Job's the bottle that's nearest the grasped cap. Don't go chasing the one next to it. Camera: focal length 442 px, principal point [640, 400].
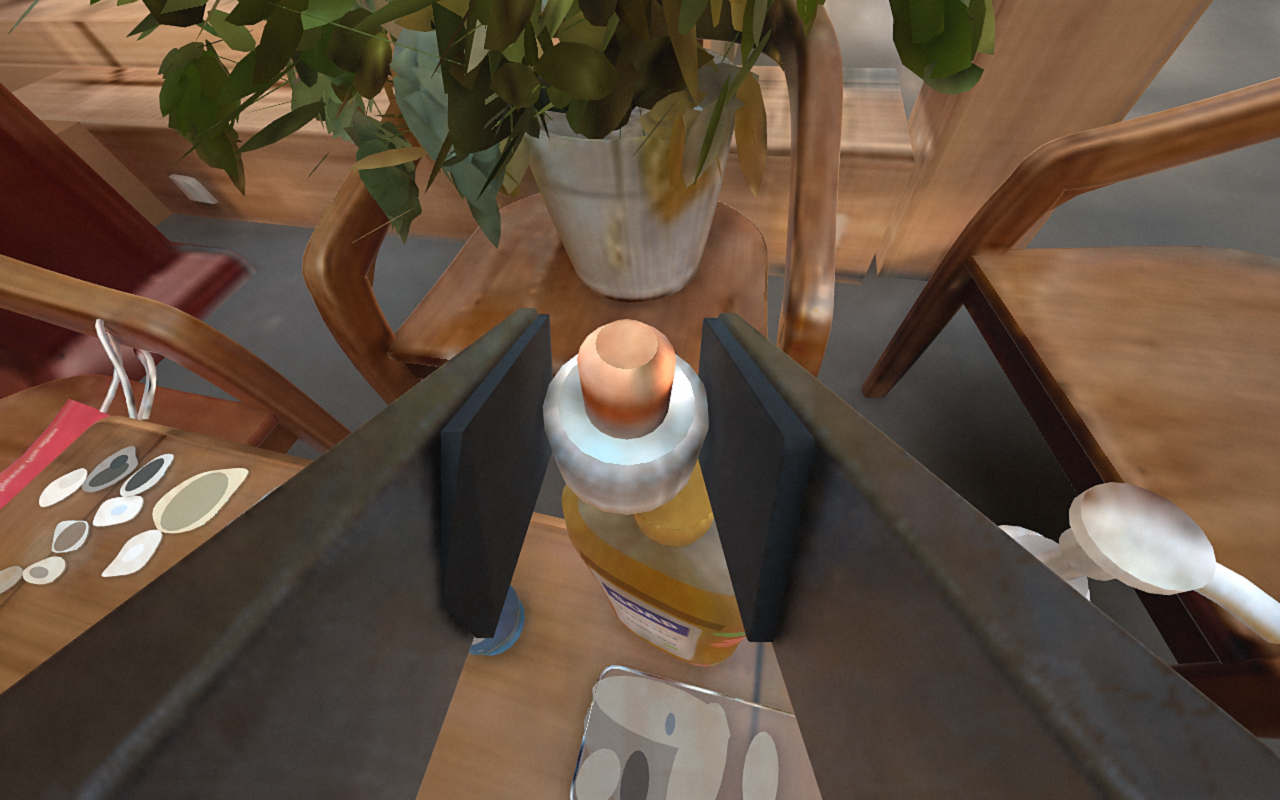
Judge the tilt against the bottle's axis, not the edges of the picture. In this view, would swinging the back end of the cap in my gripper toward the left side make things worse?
No

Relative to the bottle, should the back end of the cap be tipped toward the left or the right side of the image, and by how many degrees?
Toward the left side, 5 degrees

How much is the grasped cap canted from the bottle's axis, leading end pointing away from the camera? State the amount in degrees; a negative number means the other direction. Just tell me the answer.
5

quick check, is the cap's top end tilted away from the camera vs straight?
no

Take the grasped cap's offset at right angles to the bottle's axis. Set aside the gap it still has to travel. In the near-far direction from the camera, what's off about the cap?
It's too near the camera.

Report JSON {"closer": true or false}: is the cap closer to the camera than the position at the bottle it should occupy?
{"closer": true}

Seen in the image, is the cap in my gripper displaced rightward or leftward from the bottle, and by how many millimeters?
Leftward, 10.6 mm

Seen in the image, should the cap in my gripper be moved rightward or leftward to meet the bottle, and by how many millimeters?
Rightward, 10.6 mm

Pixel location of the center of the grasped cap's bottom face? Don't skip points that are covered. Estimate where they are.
[626, 444]

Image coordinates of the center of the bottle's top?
[673, 484]

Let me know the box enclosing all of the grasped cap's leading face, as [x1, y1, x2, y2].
[556, 384, 697, 514]

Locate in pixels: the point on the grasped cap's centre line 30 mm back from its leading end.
[626, 366]

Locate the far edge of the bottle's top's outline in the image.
[669, 444]

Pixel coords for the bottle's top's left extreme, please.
[628, 488]

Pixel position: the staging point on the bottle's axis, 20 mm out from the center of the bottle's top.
[673, 449]

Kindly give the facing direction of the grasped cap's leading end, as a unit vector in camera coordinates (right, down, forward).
[-0.03, 0.50, 0.86]

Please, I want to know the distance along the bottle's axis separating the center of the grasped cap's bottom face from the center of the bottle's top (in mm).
28.7 mm

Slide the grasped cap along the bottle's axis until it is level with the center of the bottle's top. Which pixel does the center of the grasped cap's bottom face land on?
[636, 495]

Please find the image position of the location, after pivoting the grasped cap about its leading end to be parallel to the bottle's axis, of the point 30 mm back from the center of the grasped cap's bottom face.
[610, 355]
